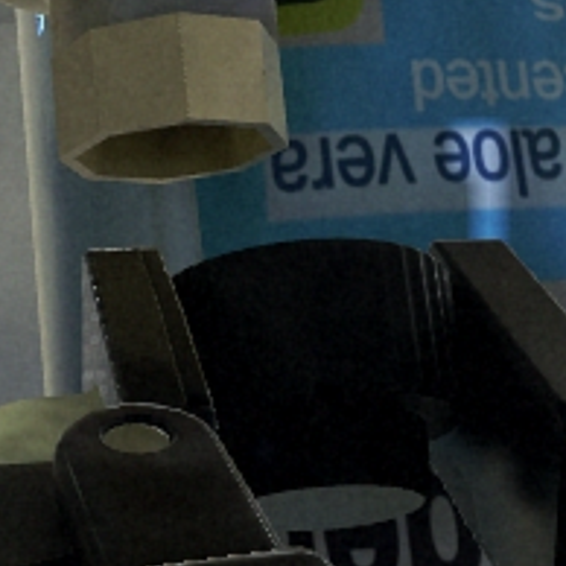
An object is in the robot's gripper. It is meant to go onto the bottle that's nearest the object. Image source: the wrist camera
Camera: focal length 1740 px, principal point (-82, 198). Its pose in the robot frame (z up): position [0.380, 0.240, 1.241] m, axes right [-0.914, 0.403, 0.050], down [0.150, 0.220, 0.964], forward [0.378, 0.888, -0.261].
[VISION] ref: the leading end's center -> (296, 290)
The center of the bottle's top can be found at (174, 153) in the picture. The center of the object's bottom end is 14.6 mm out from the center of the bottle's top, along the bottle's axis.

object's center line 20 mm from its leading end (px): (323, 502)
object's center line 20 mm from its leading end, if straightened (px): (320, 507)
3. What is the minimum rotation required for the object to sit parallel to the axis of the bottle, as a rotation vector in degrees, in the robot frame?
[-8, 3, 0]
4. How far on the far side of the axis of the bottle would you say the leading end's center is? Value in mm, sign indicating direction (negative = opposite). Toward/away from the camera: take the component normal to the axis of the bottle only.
-1
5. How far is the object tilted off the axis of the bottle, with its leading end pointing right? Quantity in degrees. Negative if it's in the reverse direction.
-1
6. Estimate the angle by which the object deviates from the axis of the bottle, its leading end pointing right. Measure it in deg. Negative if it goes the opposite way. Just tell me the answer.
-1
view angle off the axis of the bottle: 74°
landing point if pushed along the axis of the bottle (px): (279, 140)
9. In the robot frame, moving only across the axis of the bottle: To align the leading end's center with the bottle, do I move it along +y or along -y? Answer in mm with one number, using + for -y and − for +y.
2
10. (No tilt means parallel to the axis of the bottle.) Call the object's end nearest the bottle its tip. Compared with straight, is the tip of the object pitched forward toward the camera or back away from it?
The tip is pitched back away from the camera.
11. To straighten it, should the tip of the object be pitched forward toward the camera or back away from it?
The tip should be pitched forward toward the camera.
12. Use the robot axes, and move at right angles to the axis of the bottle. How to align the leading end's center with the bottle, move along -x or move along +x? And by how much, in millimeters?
+x, 10 mm
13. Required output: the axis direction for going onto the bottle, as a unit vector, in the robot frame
[0.00, 0.00, -1.00]
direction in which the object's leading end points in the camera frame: [-0.04, -0.92, 0.40]
